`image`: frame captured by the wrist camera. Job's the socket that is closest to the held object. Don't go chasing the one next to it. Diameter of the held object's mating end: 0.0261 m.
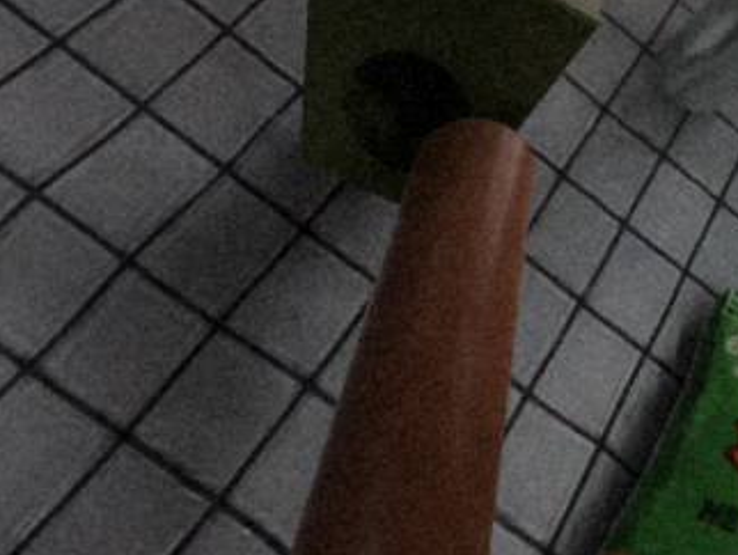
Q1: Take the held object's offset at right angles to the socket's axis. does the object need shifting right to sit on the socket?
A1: no

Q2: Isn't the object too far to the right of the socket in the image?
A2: Yes

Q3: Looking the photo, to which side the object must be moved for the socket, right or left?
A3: Left
